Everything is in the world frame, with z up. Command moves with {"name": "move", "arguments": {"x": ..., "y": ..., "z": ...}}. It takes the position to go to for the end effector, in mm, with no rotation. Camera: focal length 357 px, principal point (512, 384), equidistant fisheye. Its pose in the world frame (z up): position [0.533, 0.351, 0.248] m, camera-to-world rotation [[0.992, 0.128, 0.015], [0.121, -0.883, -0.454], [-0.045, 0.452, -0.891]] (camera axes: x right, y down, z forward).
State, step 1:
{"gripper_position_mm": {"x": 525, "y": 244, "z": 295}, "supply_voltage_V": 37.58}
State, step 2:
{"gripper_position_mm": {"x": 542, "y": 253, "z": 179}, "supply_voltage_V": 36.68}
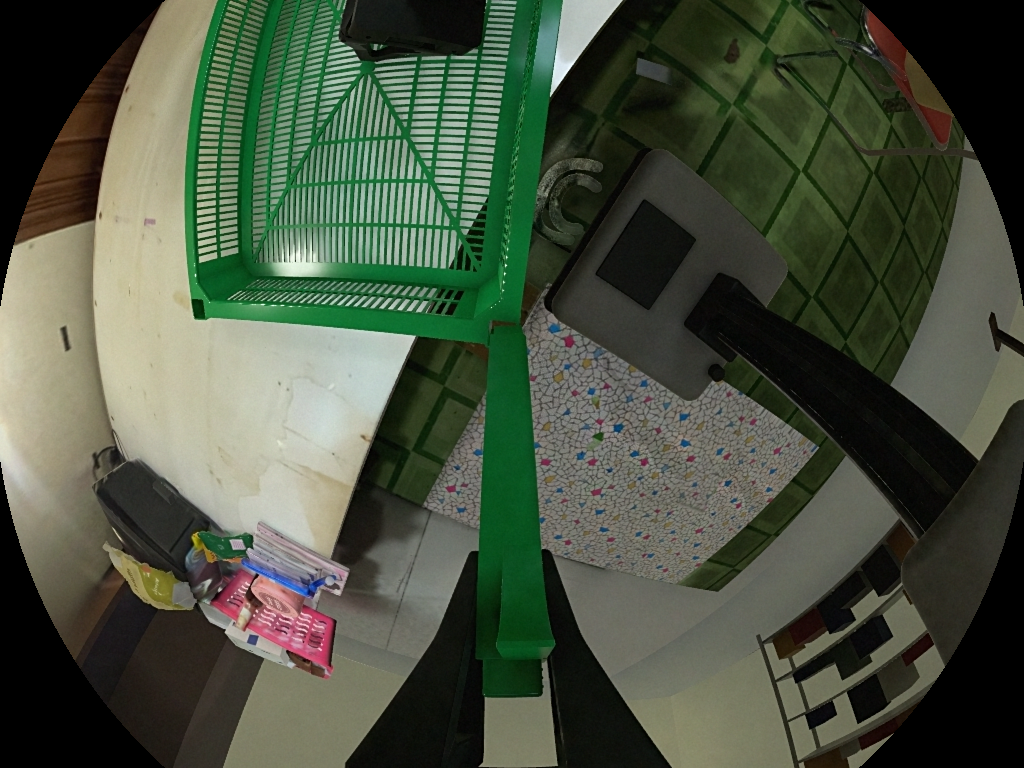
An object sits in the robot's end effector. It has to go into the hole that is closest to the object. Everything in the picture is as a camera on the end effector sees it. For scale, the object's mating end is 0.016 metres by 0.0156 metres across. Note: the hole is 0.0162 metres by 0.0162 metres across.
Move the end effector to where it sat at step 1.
{"name": "move", "arguments": {"x": 525, "y": 244, "z": 295}}
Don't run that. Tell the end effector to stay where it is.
{"name": "move", "arguments": {"x": 542, "y": 253, "z": 179}}
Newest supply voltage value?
36.68 V
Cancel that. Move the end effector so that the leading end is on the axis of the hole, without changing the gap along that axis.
{"name": "move", "arguments": {"x": 538, "y": 253, "z": 179}}
